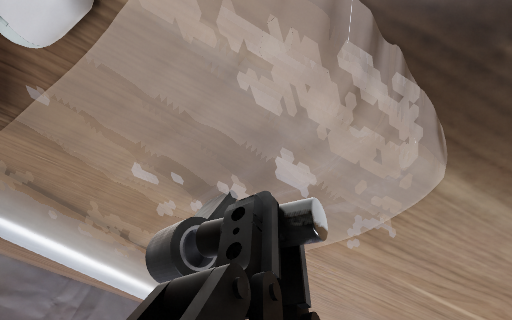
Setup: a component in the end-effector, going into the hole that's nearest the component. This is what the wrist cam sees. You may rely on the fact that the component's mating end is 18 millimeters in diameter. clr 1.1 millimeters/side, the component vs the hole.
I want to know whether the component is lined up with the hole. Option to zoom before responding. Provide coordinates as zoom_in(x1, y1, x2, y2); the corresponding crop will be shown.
zoom_in(170, 110, 360, 300)
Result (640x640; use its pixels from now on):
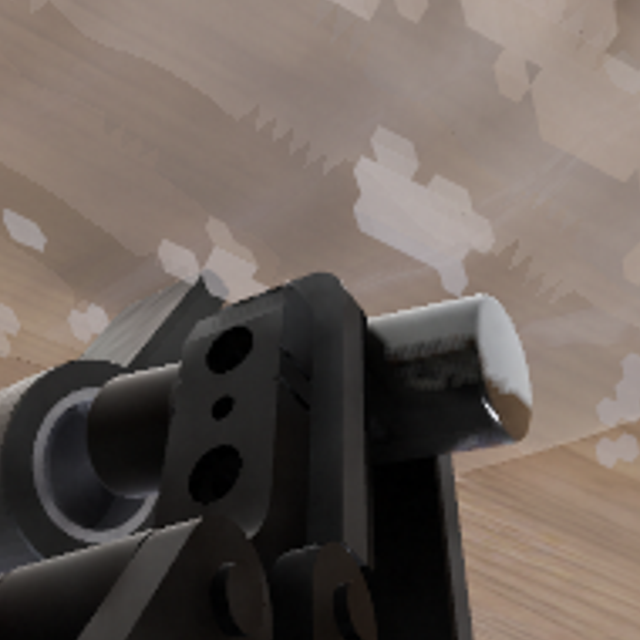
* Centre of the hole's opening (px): (100, 462)
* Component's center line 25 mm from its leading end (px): (258, 411)
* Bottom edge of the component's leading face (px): (134, 497)
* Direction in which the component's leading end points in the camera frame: [-0.84, 0.28, 0.46]
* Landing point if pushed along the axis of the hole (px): (94, 446)
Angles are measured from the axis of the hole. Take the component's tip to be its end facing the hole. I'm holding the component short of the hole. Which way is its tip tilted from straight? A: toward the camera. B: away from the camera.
A
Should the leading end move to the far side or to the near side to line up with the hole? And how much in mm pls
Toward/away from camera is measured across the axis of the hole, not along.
0.4 mm to the far side
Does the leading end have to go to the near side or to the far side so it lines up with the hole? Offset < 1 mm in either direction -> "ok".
ok
